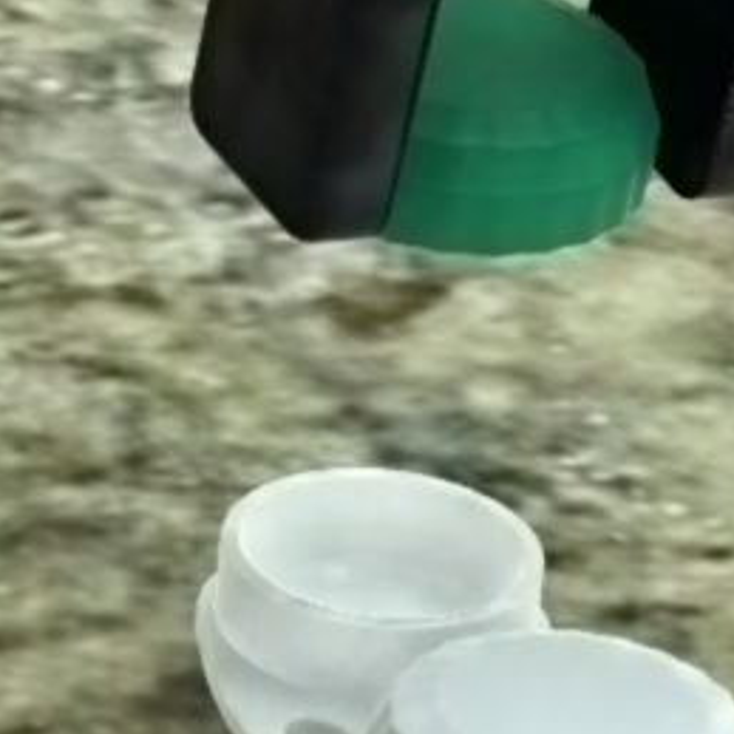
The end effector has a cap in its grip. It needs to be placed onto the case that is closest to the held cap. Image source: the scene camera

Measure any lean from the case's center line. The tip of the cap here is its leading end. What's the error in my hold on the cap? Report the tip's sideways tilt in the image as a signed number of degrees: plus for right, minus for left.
-2.0°
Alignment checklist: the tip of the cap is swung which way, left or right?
left
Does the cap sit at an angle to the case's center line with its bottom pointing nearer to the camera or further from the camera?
Further
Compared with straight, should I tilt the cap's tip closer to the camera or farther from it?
Closer to the camera.
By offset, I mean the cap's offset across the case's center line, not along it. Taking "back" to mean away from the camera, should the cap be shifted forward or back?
back
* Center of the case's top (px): (383, 544)
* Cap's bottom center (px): (450, 157)
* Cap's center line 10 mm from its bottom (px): (467, 45)
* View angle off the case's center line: 61.1 degrees
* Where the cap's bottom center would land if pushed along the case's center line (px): (404, 571)
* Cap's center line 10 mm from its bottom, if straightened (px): (463, 42)
